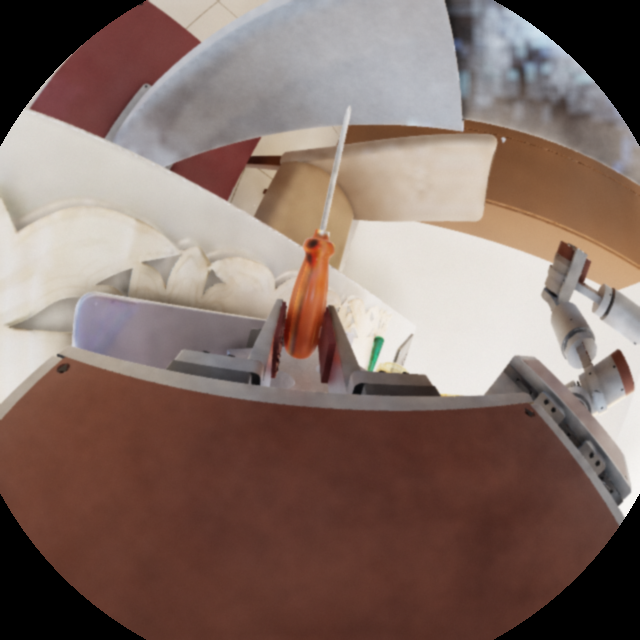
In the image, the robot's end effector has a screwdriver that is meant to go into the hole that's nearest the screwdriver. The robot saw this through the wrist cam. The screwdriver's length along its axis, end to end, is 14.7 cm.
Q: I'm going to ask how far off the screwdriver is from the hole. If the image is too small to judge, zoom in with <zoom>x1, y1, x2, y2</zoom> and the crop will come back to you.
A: <zoom>220, 250, 400, 430</zoom>
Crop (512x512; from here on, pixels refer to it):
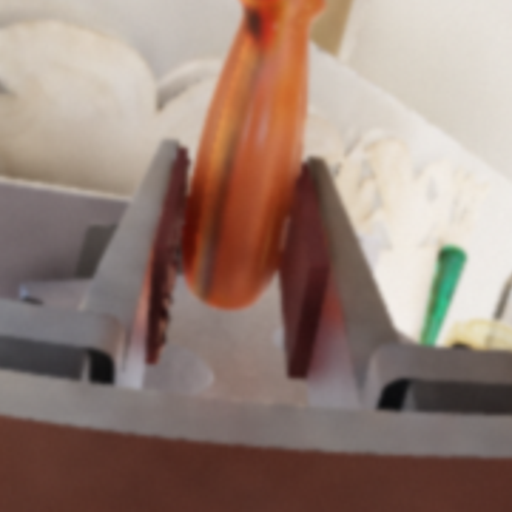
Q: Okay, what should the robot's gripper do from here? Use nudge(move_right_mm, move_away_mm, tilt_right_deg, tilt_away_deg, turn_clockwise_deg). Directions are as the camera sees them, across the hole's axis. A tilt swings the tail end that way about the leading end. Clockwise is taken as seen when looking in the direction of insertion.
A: nudge(-11.2, -3.8, 0, -1, 0)
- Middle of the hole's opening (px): (154, 367)
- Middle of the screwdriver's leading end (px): (221, 302)
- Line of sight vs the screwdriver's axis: 65.8°
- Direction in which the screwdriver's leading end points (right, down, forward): [-0.20, 0.95, 0.26]
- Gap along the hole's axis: 15.3 mm
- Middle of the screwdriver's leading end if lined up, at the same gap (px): (164, 300)
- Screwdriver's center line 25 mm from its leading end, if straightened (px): (244, 183)
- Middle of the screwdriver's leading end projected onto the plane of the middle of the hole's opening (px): (209, 368)
